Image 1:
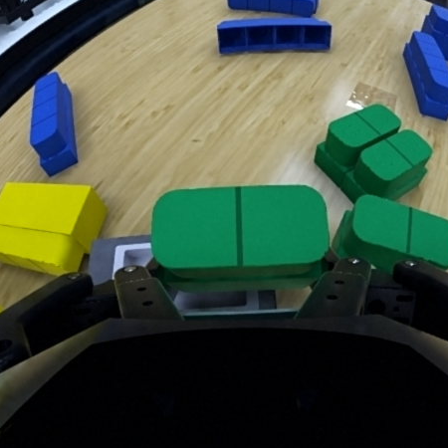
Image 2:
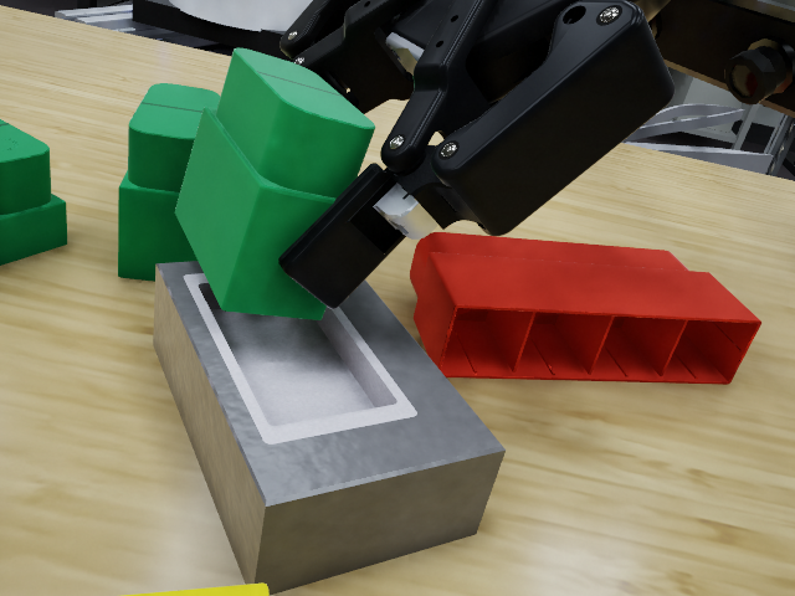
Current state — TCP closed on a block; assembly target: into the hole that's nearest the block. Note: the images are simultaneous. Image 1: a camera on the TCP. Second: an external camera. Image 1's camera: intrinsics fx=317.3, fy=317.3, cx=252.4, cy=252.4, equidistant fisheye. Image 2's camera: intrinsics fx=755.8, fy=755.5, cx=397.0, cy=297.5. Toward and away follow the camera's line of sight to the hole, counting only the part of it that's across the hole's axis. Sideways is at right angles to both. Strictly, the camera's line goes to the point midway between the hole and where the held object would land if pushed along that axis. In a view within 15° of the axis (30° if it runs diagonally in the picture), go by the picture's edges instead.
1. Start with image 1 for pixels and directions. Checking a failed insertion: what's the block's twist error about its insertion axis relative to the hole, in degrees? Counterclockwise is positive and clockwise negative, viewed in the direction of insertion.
-2.0°

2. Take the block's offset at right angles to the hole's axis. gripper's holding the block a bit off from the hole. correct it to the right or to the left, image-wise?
to the left

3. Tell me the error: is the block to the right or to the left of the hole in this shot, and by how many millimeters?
To the right, 33.5 millimeters

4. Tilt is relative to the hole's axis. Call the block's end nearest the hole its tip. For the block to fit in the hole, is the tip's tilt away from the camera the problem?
Yes

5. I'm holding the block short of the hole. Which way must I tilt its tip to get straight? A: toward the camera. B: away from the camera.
A
